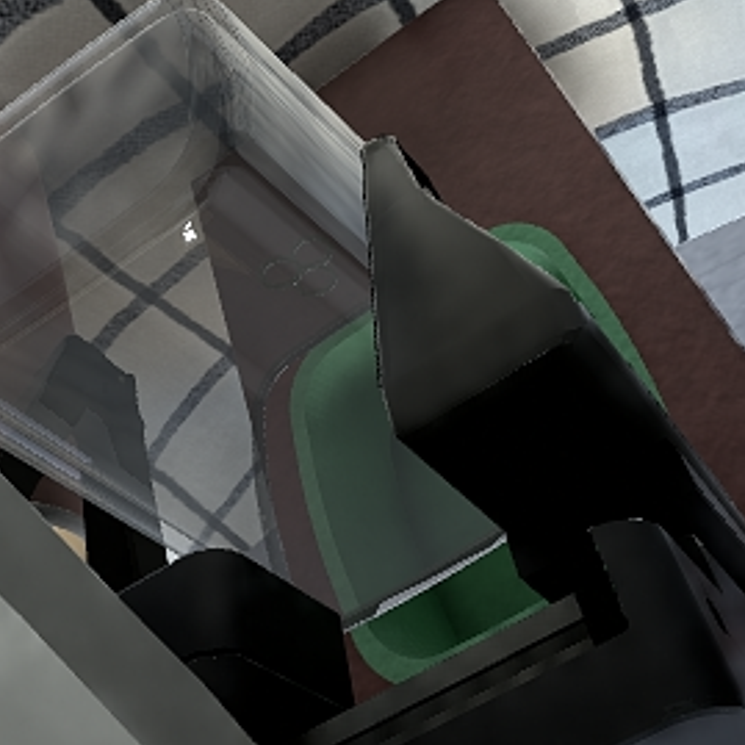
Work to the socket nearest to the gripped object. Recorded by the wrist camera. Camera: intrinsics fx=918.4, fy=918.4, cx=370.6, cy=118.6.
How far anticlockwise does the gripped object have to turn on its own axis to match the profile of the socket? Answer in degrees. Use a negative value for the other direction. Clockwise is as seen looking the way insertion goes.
-1
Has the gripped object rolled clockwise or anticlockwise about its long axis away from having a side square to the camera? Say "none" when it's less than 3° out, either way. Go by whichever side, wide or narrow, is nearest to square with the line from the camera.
clockwise
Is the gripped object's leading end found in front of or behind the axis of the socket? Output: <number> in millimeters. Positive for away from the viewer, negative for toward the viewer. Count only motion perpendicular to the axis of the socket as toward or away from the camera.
+9
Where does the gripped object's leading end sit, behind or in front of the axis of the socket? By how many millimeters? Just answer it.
9 mm behind
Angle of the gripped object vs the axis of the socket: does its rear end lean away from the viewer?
yes
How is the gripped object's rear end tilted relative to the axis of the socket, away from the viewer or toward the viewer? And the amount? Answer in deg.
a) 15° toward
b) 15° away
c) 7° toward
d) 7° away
d
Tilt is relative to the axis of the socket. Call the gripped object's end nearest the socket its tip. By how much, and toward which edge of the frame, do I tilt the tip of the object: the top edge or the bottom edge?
8° toward the top edge
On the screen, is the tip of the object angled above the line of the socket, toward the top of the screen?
No
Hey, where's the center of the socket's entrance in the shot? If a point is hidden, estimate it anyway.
(462, 432)
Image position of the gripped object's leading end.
(395, 425)
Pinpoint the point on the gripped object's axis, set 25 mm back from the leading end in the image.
(324, 369)
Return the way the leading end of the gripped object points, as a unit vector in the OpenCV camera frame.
[0.54, 0.61, 0.59]
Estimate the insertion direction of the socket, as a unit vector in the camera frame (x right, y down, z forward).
[0.51, 0.48, 0.71]
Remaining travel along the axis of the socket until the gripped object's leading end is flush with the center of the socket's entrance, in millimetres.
10 mm
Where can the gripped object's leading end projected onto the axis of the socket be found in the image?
(440, 420)
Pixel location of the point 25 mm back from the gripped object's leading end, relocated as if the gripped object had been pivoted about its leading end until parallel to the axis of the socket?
(326, 392)
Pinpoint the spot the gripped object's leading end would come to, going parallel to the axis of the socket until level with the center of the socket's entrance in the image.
(418, 436)
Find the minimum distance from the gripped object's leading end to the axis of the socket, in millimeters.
10
